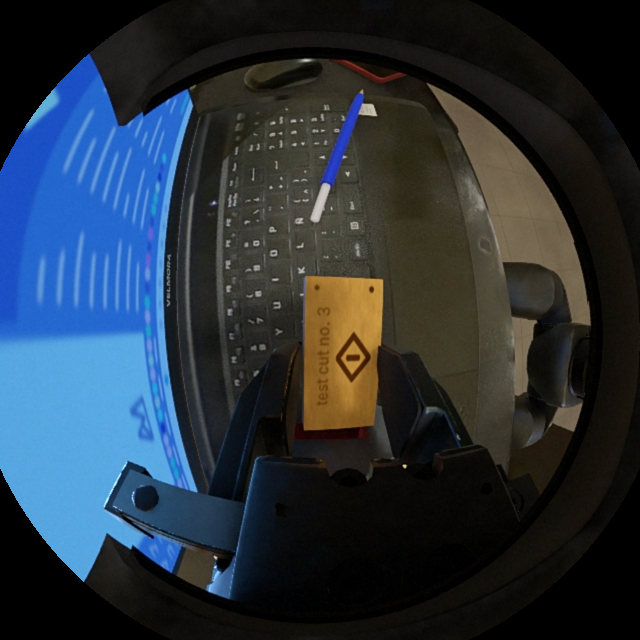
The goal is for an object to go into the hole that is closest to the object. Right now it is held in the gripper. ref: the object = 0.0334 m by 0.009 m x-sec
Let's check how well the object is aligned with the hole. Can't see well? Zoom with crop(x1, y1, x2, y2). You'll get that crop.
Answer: crop(180, 230, 450, 500)
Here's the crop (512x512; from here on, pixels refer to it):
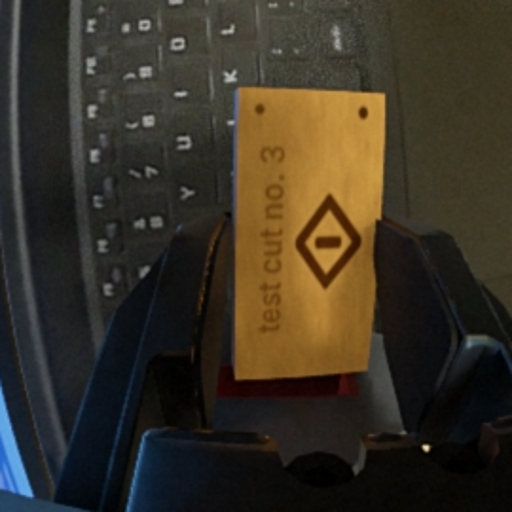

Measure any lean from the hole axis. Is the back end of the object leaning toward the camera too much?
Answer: No

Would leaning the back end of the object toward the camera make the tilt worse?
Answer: No

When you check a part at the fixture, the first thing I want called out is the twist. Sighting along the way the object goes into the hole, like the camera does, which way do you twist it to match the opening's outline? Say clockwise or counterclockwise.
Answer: clockwise

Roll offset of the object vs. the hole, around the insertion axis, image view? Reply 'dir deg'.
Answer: ccw 7

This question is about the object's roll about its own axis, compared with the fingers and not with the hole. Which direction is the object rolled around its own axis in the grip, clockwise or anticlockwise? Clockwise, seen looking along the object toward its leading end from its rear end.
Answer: anticlockwise

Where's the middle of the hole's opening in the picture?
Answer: [278, 381]

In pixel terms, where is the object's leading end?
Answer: [299, 368]

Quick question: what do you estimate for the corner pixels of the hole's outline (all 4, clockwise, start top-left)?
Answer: [211, 365], [342, 364], [349, 394], [208, 395]

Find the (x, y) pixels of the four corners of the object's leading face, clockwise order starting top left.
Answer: [231, 363], [355, 354], [367, 370], [235, 381]

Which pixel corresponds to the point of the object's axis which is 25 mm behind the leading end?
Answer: [304, 276]

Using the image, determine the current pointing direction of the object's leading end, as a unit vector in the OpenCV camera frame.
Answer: [-0.02, 1.00, 0.10]

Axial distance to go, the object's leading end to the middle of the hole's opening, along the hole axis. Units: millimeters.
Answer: 6 mm

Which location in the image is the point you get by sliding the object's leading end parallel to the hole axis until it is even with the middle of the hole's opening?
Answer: [298, 383]

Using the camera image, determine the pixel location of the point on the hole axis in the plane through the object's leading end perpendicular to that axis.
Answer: [279, 365]
